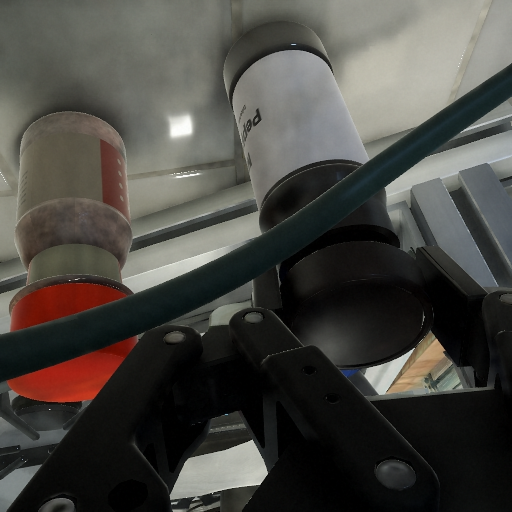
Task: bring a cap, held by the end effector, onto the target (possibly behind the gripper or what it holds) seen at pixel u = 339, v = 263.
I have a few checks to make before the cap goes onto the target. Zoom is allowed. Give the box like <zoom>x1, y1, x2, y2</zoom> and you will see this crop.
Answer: <zoom>250, 180, 460, 390</zoom>
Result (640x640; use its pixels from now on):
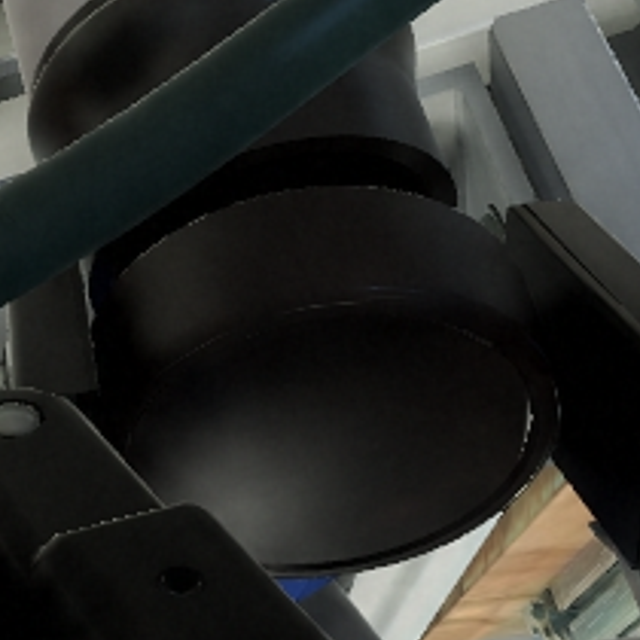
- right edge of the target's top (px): x=459, y=192
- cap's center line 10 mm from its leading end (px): x=321, y=422
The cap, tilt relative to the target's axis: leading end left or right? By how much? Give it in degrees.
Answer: 5° right
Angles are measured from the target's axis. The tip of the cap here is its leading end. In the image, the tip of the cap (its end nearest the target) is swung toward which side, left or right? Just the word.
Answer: right
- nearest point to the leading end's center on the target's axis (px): x=303, y=344
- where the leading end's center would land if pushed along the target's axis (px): x=273, y=255
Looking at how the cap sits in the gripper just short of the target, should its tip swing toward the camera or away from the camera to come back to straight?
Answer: Its tip should swing 14° toward the camera.
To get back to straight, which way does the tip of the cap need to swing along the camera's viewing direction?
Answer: Toward the camera
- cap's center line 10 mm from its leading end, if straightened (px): x=334, y=431
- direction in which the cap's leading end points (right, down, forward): [-0.04, -0.70, 0.71]
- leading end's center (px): x=304, y=344
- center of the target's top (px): x=273, y=255
